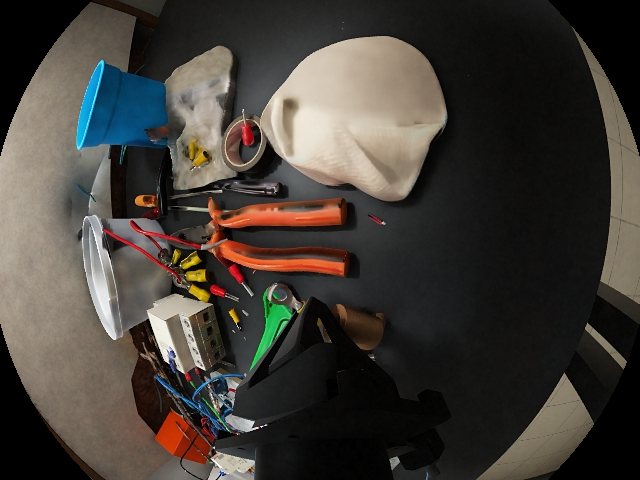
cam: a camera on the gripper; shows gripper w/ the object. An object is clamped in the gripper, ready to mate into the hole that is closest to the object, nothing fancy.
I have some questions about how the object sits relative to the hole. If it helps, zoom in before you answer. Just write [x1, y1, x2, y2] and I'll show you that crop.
[250, 270, 360, 380]
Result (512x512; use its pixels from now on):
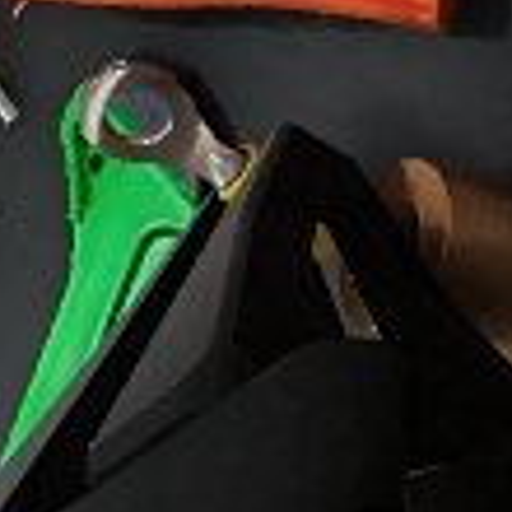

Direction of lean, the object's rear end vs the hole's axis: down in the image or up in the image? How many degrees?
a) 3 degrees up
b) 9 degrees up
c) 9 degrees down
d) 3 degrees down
b

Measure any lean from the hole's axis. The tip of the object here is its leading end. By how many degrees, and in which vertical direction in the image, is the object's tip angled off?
9° down

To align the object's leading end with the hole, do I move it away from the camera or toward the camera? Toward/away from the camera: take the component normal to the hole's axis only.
Toward

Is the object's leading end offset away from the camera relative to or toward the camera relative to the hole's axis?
Away
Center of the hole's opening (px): (389, 244)
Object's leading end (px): (332, 224)
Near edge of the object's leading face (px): (352, 230)
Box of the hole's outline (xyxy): [361, 198, 420, 292]
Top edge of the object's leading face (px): (349, 189)
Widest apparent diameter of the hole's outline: 98 px
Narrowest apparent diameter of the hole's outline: 53 px
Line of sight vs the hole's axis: 58 degrees
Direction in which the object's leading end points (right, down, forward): [0.76, 0.56, 0.32]
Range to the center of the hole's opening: 16.9 cm
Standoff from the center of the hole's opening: 9.4 mm
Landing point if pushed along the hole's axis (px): (382, 239)
